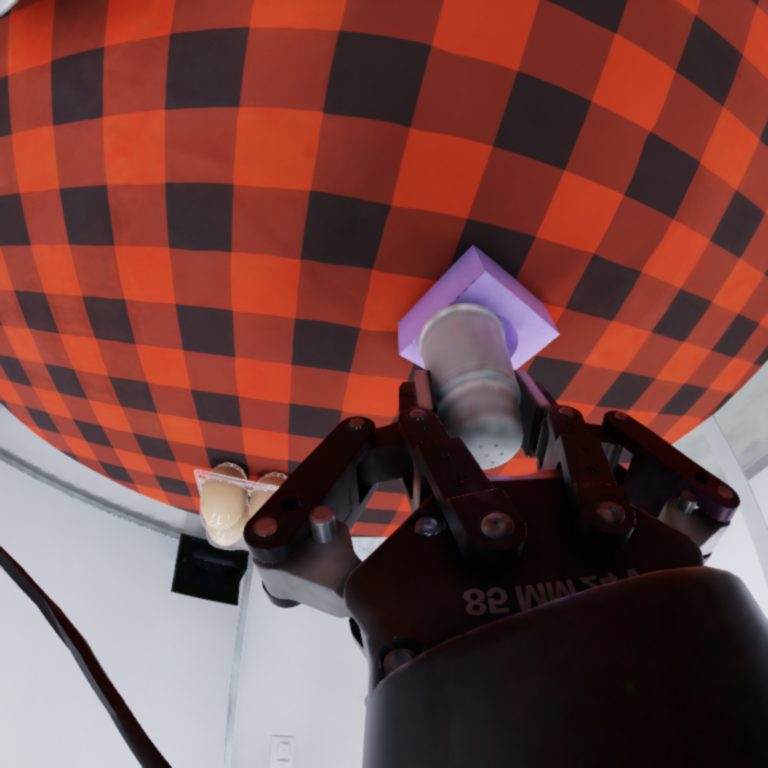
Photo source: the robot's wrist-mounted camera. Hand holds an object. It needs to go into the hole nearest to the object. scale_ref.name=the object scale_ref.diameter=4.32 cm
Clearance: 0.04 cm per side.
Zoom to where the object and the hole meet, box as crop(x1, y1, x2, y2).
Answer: crop(330, 210, 630, 510)
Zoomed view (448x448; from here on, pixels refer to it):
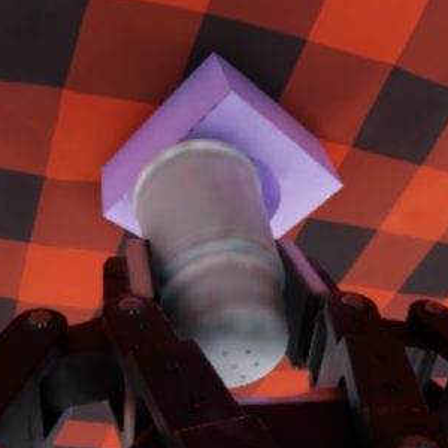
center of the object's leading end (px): [196, 194]
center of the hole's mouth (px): [223, 202]
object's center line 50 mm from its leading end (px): [221, 300]
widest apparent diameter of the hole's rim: 119 px
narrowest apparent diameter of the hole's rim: 90 px
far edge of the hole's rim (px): [232, 243]
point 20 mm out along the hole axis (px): [233, 240]
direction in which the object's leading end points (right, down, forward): [0.03, -0.64, 0.76]
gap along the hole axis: 11 mm
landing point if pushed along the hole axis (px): [191, 174]
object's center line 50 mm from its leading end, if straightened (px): [221, 311]

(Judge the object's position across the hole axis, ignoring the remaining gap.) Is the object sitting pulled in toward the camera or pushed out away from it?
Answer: Pulled in toward the camera, 16 mm.

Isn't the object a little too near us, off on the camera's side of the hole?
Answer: Yes

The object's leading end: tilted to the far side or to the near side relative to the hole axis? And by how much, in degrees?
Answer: far side, 5 deg

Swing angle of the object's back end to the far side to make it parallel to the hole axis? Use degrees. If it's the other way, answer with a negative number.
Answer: 5
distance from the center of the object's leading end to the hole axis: 18 mm
